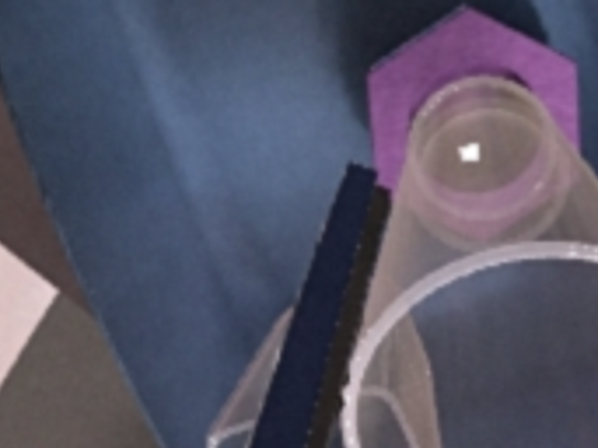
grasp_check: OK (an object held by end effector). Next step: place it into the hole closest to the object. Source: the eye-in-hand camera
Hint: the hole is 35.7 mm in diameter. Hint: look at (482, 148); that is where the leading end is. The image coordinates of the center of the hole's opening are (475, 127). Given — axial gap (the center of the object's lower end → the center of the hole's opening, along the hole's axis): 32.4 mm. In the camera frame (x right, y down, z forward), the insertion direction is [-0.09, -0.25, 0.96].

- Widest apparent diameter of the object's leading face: 150 px
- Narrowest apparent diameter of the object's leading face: 142 px
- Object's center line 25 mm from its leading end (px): (490, 186)
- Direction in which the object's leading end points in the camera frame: [-0.09, -0.37, 0.92]
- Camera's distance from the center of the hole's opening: 22.4 cm
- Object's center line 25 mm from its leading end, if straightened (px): (490, 170)
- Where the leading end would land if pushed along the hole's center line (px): (475, 126)

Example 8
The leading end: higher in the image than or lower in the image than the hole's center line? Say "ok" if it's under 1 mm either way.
ok

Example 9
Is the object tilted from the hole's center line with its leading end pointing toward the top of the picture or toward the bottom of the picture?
Up

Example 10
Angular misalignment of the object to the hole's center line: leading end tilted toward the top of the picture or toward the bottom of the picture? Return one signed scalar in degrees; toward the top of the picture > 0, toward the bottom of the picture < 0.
7
